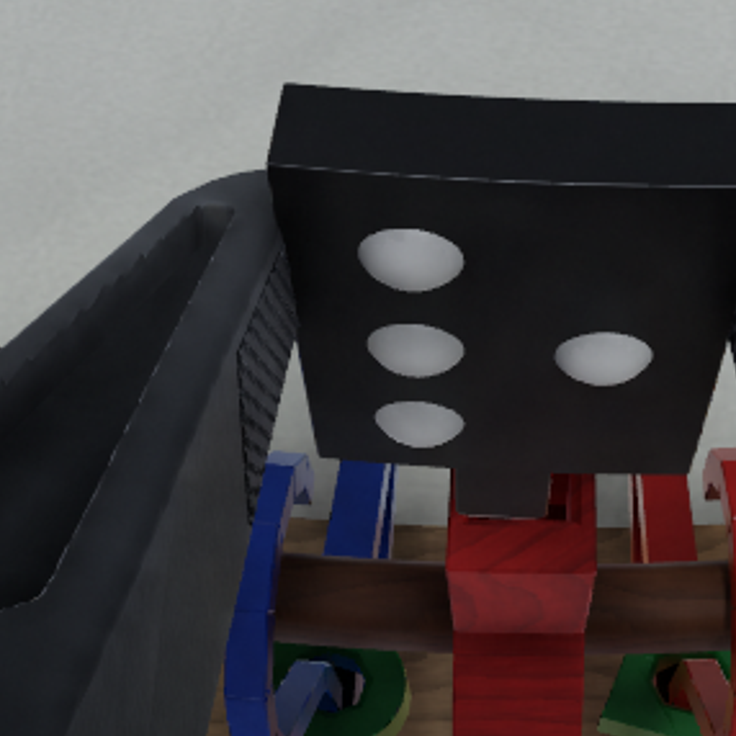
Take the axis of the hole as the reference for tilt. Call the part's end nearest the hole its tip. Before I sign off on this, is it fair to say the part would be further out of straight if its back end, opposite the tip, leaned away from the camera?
Yes

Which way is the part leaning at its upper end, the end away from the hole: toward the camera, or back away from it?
Back away from it

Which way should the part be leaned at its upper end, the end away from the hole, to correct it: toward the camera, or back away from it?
Toward the camera

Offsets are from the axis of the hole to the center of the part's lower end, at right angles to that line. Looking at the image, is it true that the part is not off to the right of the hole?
Yes

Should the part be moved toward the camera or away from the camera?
away from the camera

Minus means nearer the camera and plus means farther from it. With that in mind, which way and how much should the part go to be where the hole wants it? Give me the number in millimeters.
+4.4 mm

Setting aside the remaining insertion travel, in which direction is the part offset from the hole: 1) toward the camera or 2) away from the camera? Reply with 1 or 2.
1
